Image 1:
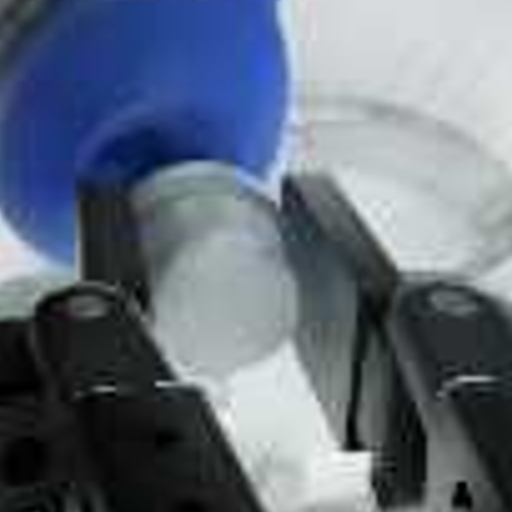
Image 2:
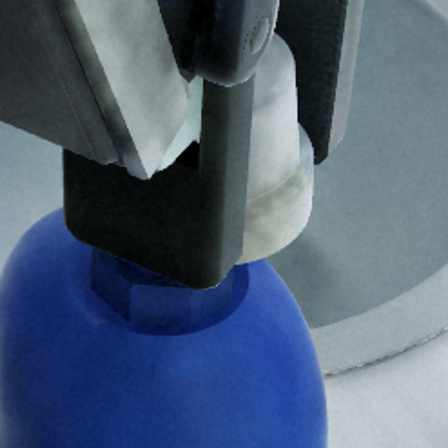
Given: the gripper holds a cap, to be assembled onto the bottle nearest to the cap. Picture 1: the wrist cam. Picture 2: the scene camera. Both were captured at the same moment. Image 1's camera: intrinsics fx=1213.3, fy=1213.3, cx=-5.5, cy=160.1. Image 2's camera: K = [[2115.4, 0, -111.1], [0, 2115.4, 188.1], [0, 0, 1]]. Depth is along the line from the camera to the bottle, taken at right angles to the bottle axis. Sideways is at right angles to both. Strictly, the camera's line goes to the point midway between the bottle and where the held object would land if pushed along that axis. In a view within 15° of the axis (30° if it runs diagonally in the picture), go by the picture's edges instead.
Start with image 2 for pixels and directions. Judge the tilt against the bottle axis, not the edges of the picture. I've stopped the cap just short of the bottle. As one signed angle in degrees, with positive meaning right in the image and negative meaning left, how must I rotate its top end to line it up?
3.9°
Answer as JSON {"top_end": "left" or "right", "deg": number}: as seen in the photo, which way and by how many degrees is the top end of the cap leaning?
{"top_end": "left", "deg": 3.9}
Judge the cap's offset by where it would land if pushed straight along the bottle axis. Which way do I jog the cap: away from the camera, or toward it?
toward
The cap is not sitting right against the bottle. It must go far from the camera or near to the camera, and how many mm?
Near to the camera, by 3 mm.
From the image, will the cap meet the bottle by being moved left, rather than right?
Yes
